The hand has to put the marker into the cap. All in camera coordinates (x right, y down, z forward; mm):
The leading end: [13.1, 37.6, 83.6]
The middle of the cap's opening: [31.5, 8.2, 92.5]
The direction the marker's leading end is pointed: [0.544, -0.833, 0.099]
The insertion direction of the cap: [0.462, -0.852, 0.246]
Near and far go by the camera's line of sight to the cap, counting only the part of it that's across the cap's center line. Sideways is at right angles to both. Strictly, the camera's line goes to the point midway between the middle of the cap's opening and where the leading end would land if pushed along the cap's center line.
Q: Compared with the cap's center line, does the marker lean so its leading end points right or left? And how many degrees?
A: Right, 7 degrees

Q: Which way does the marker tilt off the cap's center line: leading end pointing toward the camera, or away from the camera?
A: Toward

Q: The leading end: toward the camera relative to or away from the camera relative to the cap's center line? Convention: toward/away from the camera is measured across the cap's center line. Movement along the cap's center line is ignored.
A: Toward

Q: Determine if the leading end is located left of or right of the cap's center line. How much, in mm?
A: Left, 2.0 mm
